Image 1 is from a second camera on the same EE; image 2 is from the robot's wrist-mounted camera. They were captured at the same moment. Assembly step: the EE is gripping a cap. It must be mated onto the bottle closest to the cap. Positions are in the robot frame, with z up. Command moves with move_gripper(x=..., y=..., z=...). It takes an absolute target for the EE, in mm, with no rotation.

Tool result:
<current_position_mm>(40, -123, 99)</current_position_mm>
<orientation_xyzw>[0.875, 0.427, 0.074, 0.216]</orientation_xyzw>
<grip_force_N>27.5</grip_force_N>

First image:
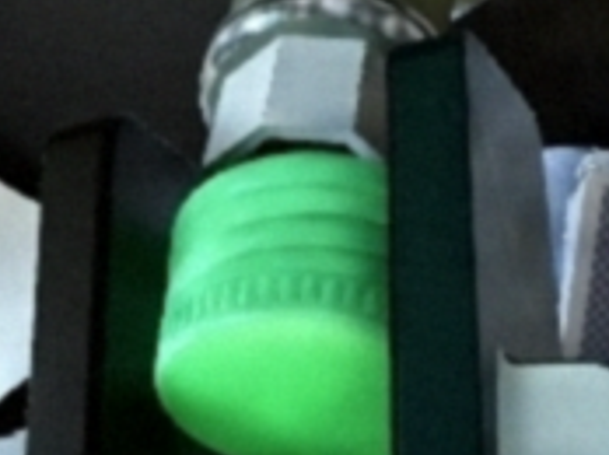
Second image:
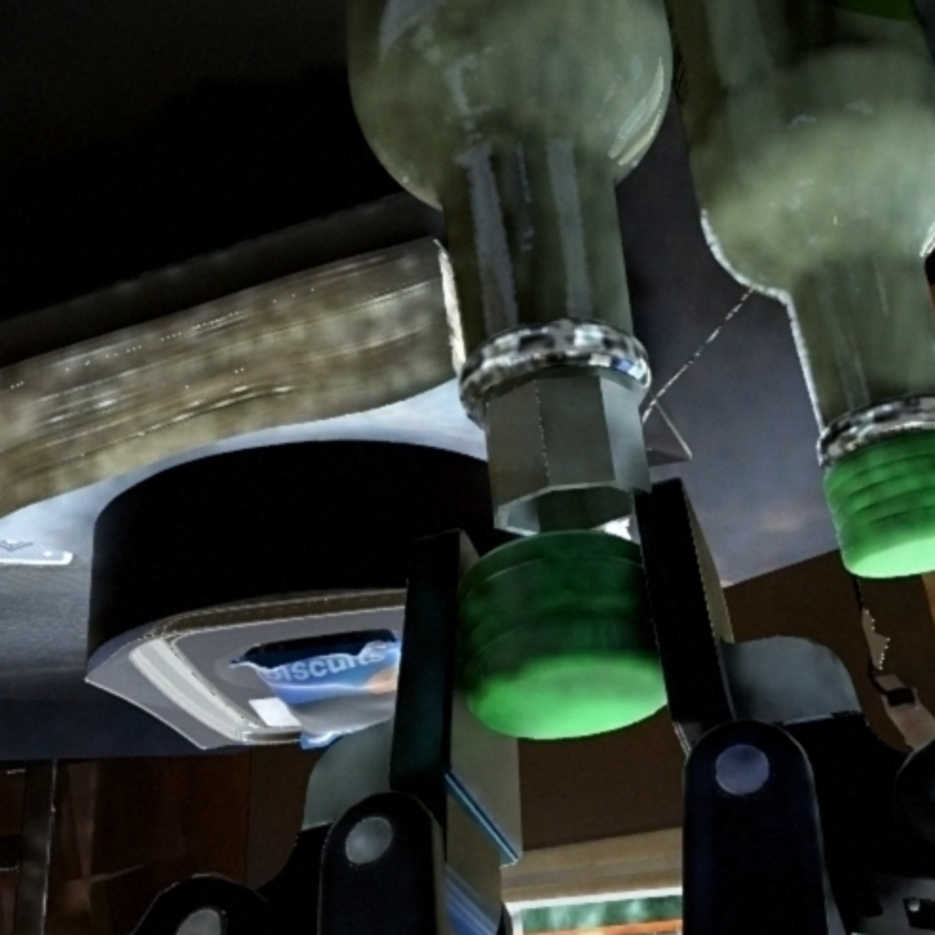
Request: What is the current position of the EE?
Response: (40, -123, 99)
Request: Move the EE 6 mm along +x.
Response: move_gripper(x=46, y=-123, z=99)
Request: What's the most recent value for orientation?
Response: [0.875, 0.427, 0.074, 0.216]
